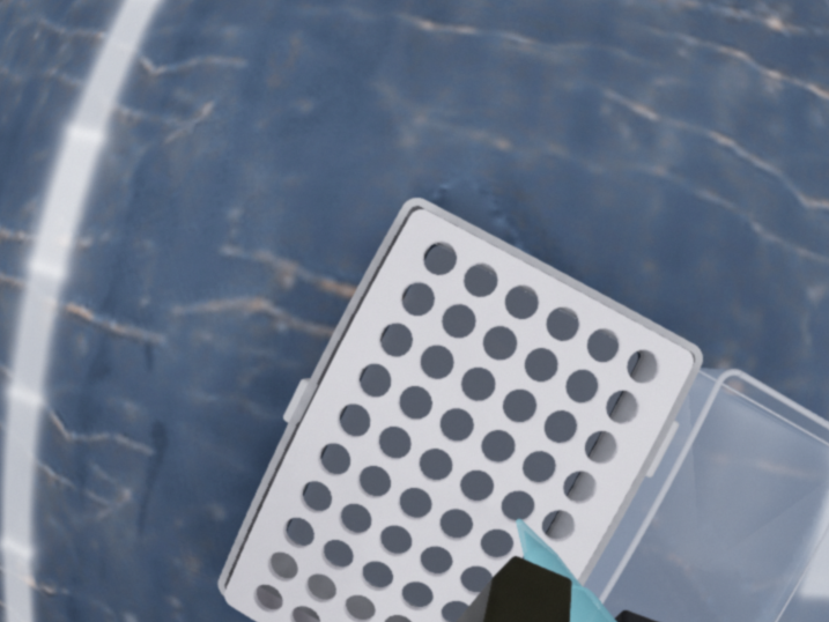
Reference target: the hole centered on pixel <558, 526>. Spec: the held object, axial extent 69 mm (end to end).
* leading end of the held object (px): (519, 522)
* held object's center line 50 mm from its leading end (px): (566, 602)
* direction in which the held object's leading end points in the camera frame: [-0.15, 0.12, 0.98]
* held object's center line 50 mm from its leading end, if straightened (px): (538, 618)
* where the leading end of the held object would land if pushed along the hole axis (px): (518, 520)

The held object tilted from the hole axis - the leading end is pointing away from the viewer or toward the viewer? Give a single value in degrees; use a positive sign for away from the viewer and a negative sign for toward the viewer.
1

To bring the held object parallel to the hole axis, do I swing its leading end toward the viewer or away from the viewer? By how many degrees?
toward, 1 degree

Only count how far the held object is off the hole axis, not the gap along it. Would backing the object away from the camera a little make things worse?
No

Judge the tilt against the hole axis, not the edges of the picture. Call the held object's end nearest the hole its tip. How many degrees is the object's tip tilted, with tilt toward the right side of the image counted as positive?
-5°

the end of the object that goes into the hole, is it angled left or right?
left
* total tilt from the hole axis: 5 degrees
